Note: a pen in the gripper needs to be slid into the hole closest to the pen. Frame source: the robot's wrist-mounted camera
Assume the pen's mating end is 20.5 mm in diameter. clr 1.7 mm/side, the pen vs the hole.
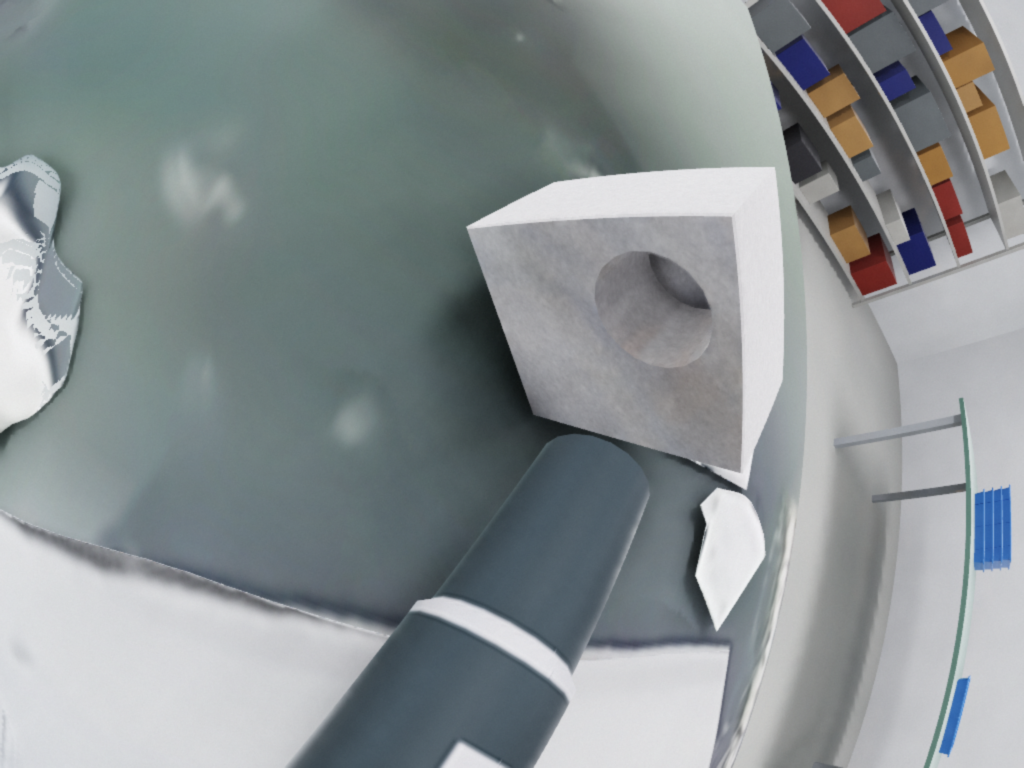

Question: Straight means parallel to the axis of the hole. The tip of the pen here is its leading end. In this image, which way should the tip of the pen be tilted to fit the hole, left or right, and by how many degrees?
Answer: Right, 7.4 degrees

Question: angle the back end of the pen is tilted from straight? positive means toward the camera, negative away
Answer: +11.1°

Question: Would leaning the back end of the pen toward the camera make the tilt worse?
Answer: Yes

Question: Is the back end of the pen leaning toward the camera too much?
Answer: Yes

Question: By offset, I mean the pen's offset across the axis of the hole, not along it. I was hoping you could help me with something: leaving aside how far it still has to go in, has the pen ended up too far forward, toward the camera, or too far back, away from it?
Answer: back

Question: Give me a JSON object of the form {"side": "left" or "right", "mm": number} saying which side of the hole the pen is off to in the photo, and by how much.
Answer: {"side": "right", "mm": 10.8}

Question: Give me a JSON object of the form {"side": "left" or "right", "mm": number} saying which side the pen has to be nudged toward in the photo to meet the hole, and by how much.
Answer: {"side": "left", "mm": 10.8}

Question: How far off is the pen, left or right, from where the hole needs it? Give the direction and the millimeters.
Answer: 10.8 mm right
